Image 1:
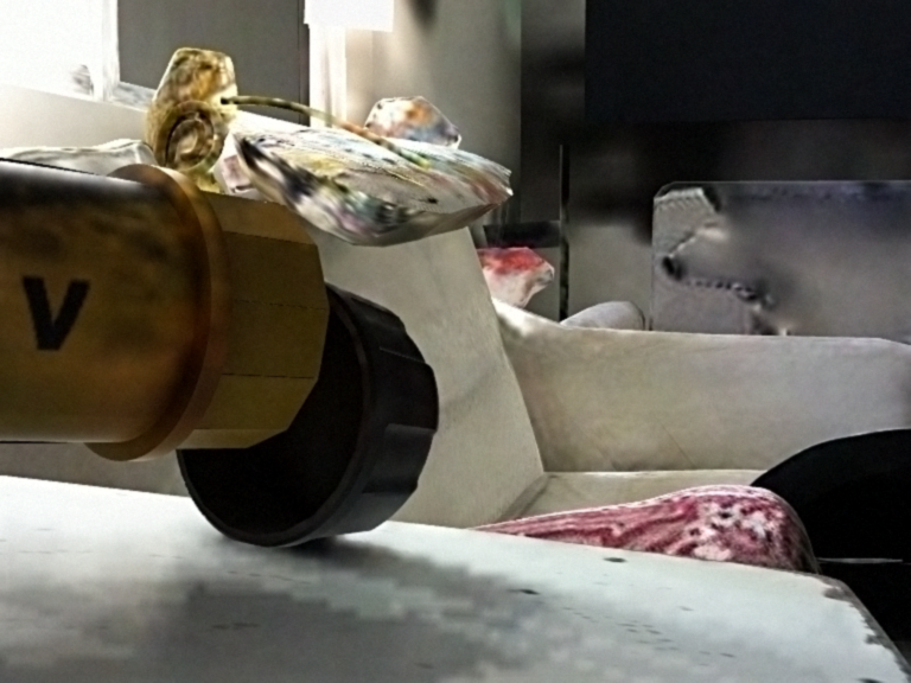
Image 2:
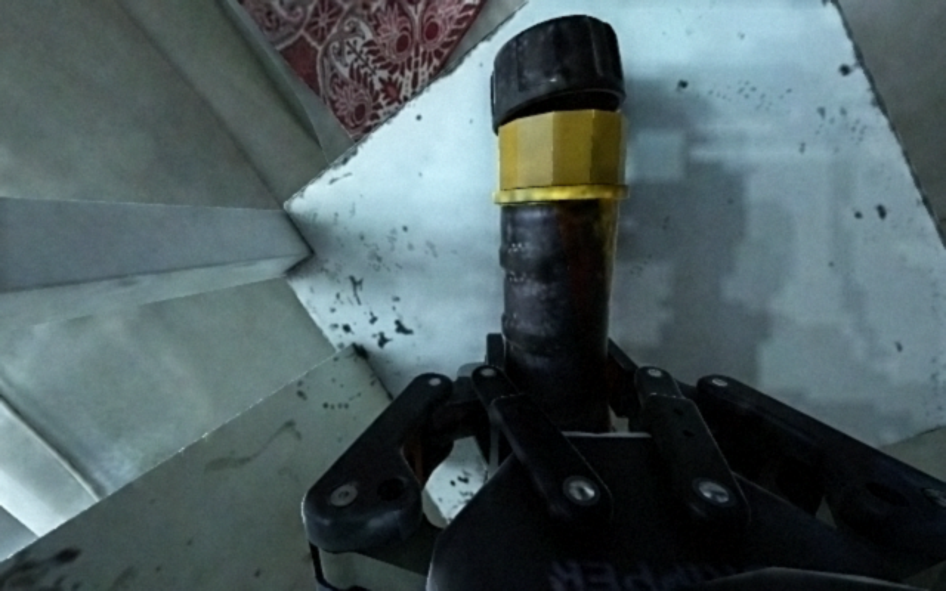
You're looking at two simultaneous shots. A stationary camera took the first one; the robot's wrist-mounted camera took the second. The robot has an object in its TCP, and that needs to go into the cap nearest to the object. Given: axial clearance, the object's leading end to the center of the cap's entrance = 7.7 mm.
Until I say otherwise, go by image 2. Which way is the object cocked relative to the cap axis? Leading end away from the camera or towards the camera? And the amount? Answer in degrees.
5° towards
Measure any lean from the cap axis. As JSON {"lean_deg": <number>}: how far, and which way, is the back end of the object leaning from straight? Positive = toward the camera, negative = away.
{"lean_deg": -5}
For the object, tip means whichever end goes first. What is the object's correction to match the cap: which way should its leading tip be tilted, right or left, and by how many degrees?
Left, 8 degrees
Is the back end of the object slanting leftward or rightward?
It slants leftward.
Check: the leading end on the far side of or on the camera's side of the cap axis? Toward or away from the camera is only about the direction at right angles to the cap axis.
camera's side
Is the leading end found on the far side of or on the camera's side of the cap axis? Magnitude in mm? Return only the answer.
15.1 mm to the camera's side
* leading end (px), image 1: [247, 322]
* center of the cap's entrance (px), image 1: [265, 407]
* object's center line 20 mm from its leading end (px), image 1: [153, 314]
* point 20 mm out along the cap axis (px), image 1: [185, 396]
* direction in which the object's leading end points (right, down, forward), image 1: [0.67, 0.06, 0.74]
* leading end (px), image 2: [559, 127]
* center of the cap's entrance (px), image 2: [556, 119]
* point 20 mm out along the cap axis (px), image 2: [561, 170]
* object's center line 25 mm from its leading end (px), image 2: [558, 198]
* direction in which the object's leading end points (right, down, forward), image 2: [-0.04, -0.97, -0.25]
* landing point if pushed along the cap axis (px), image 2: [557, 105]
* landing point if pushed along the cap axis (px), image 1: [276, 328]
